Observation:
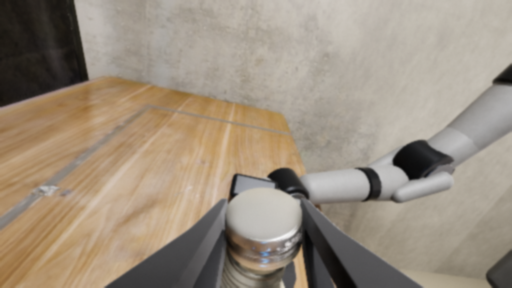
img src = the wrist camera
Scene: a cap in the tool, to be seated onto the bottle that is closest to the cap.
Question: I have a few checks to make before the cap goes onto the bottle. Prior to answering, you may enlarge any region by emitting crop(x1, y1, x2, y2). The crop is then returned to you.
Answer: crop(190, 158, 320, 288)
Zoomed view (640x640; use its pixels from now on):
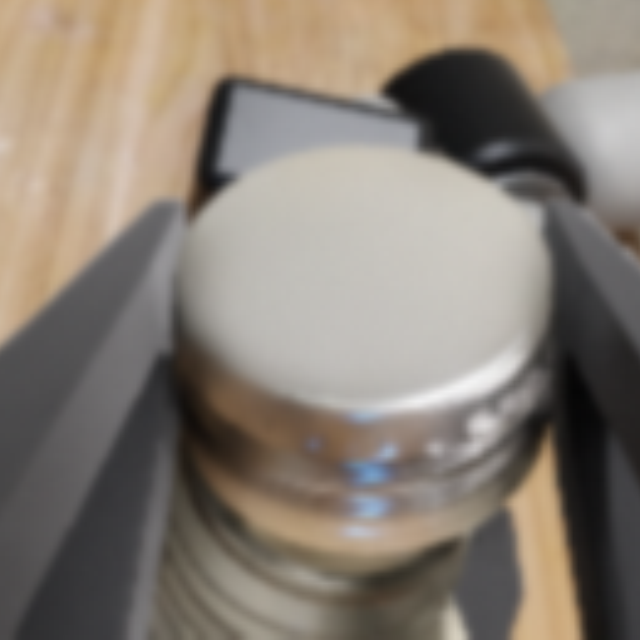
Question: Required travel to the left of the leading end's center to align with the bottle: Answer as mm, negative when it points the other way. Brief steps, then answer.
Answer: Leading end at [362, 380], bottle at [334, 440]
Gap along the axis ≈ 10.2 mm
Pushed straight on, it lands at [340, 445]
Its miss has a component of 7.3 px to the right
Scale that way ≈ 9.32 px/mm
Offset = 7.3 / 9.32 = 0.8 mm
Answer: 0.8
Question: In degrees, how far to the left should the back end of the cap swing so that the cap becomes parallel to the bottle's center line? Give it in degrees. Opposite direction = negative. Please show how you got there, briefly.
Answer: Leading end at [362, 380]
10 mm back along its center line: [363, 308]
If it were straight, that would be at [387, 312]
The difference has a component of 23.8 px to the left
At about 10.06 px/mm, that's 23.8 / 10.06 = 2.4 mm
Its back end leans asin(2.4 / 10) = 14° that way, so its leading end points to the right
Answer: -14
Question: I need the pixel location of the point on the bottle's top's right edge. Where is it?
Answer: [479, 503]
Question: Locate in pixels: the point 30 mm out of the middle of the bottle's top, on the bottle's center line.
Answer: [405, 234]
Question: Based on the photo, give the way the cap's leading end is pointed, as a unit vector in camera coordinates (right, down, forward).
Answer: [0.01, 0.90, 0.43]
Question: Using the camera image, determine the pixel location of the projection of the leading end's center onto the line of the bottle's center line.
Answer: [356, 375]
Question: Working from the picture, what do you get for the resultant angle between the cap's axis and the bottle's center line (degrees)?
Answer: 14°
